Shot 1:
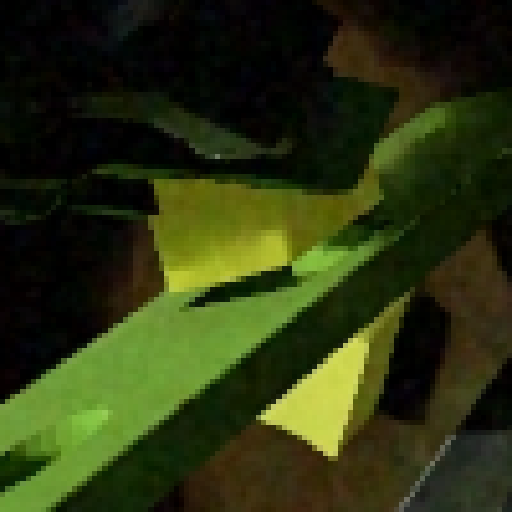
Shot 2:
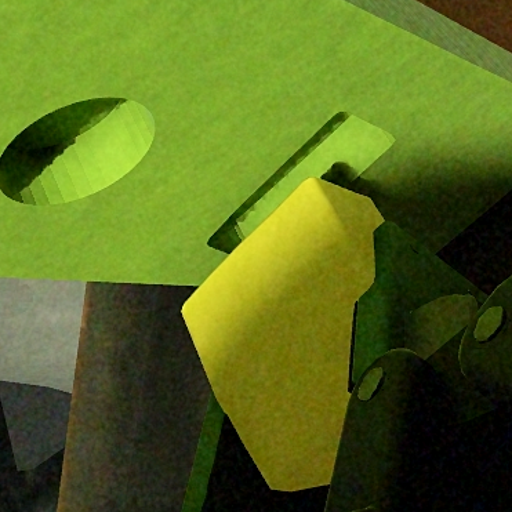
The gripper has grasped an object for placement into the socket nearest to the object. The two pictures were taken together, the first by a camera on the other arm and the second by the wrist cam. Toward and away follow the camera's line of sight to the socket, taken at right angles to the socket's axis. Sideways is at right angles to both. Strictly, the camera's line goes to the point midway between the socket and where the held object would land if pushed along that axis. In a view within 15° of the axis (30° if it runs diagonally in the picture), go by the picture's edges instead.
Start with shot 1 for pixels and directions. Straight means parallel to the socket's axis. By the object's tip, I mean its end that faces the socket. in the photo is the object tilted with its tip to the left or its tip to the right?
right

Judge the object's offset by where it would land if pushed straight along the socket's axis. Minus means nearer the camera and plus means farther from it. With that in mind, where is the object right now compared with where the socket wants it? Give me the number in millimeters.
-9.6 mm

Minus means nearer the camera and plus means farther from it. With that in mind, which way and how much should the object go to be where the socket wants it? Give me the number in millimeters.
+9.6 mm

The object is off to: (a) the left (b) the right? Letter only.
a

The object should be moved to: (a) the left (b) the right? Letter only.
b

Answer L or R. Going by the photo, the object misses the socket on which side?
L
